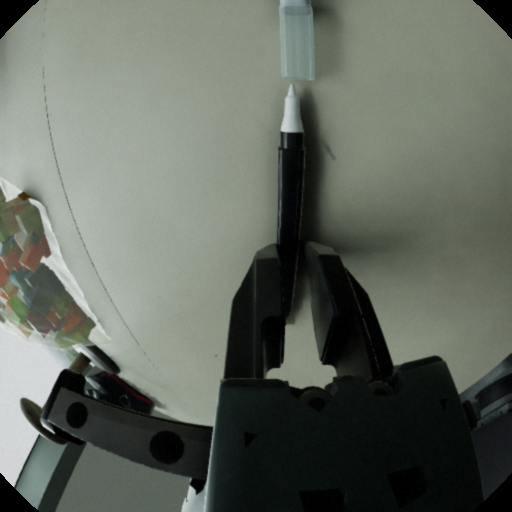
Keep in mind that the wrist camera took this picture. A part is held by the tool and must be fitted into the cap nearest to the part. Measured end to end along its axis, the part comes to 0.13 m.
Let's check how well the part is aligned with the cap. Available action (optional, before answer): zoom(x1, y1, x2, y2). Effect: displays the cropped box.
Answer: zoom(230, 60, 340, 170)
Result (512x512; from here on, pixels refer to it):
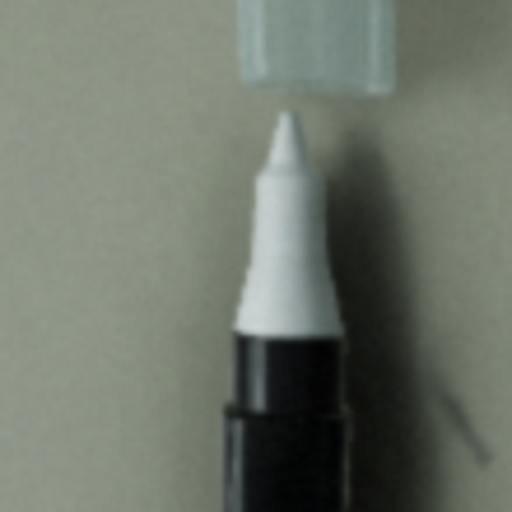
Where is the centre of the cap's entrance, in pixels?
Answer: (319, 86)
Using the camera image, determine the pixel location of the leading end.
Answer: (289, 109)
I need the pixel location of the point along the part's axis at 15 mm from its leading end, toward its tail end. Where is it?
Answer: (289, 301)
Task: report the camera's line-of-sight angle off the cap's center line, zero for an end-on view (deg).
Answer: 83.4
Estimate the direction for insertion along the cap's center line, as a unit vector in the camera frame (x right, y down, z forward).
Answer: [-0.04, -0.79, -0.61]
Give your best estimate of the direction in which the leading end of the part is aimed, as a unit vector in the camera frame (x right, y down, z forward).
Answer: [-0.03, -0.79, -0.61]
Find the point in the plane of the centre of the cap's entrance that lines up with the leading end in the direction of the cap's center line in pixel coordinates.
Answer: (289, 88)
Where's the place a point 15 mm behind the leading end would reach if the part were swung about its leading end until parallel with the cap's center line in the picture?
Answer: (290, 301)
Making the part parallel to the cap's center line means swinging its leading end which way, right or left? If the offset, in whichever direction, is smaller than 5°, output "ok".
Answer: ok
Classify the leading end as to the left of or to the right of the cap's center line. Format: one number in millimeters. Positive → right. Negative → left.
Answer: -2.1
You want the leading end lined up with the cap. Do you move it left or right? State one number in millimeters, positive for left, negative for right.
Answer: -2.1
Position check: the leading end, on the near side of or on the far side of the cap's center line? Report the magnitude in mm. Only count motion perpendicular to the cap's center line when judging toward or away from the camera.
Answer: Hard to tell from this view: somewhere between 8.0 mm to the near side and 6.0 mm to the far side. I'd look again from closer, or from another side.
